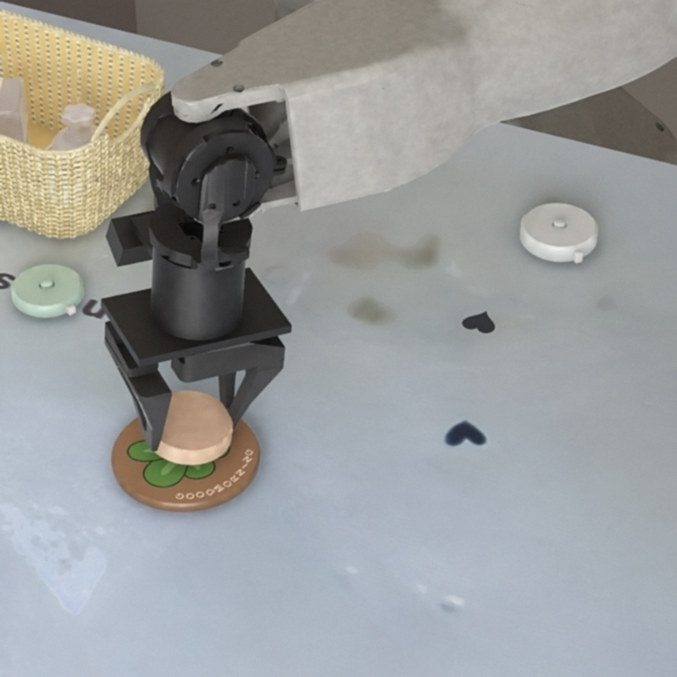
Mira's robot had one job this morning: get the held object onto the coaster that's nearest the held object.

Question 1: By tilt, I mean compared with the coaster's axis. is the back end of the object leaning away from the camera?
no

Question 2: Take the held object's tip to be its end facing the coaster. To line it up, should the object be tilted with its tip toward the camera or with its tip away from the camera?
Tilt it 3° with its tip toward the camera.

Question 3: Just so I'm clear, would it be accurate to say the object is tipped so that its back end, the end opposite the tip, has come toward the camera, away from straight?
Yes

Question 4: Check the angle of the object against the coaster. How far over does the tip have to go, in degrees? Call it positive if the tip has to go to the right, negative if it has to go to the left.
+6°

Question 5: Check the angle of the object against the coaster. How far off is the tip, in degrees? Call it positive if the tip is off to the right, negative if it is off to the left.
-6°

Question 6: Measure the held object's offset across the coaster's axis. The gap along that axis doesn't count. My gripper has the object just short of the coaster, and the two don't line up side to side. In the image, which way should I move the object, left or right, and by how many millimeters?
Left, 2.3 mm

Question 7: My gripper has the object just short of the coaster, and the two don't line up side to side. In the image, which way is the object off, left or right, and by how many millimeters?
Right, 2.3 mm

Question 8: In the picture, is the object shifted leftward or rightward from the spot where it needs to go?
It's shifted rightward.

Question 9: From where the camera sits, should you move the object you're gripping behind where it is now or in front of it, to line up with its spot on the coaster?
In front
